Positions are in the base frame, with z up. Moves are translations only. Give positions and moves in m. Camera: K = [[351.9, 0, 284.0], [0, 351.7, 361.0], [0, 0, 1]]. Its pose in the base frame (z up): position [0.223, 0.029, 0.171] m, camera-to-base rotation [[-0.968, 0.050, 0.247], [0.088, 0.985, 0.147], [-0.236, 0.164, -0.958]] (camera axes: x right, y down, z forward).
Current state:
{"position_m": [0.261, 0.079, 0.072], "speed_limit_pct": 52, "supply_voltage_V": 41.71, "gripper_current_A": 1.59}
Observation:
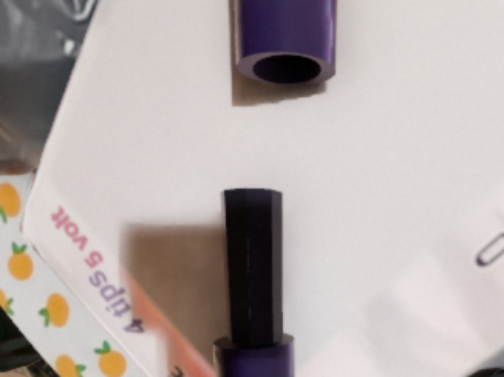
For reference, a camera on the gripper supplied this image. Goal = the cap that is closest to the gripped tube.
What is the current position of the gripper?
[0.261, 0.079, 0.072]
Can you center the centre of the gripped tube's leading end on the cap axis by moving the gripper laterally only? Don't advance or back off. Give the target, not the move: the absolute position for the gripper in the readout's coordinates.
[0.254, 0.079, 0.065]
